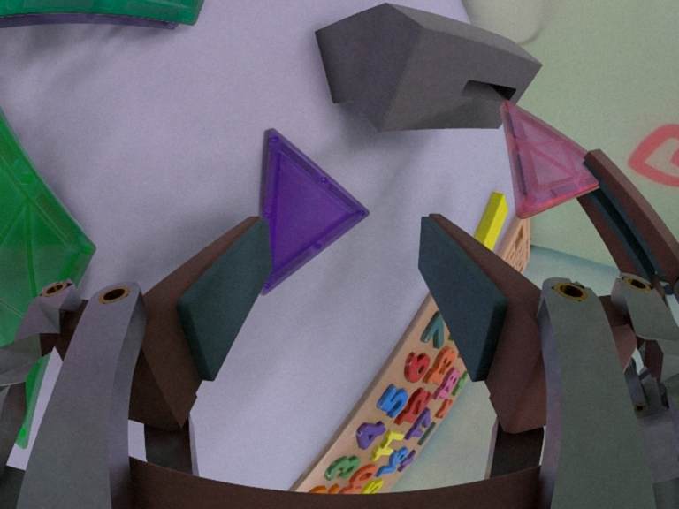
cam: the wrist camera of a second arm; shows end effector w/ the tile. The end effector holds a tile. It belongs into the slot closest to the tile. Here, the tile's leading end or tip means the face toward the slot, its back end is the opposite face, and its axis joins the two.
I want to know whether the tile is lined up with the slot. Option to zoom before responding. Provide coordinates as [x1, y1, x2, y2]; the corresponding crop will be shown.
[400, 0, 620, 220]
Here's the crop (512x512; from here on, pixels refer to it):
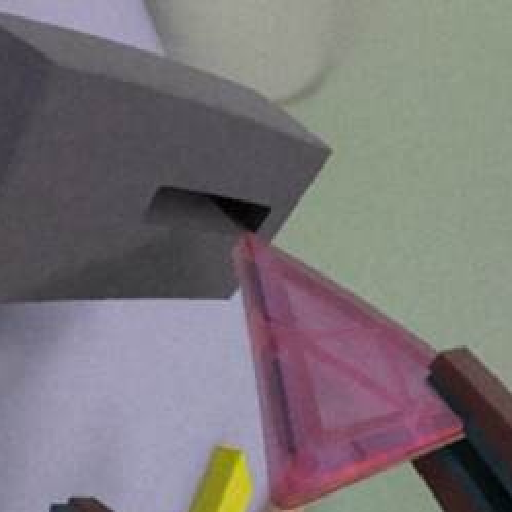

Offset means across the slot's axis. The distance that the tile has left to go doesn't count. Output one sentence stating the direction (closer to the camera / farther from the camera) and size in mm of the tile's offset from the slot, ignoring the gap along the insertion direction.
The tile is 2 mm closer to the camera.

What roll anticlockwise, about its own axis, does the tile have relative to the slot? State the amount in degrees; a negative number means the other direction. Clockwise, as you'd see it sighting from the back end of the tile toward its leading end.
1

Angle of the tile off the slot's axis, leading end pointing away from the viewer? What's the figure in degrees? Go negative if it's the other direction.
1

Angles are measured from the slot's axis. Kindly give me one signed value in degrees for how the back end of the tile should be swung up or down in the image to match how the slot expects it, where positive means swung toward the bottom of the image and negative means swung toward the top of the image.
+3°

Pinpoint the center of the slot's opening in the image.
(212, 213)

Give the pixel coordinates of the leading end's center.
(239, 242)

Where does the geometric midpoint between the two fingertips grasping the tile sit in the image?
(435, 394)

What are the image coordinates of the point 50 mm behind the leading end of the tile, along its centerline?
(423, 432)

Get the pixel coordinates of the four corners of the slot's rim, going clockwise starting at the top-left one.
(160, 184), (273, 207), (252, 238), (138, 224)

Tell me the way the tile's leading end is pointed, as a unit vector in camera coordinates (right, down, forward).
[-0.42, -0.81, 0.42]

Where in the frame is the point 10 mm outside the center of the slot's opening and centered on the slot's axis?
(244, 245)

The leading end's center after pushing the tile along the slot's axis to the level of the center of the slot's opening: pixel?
(207, 210)

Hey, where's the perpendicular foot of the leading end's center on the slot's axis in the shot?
(244, 245)
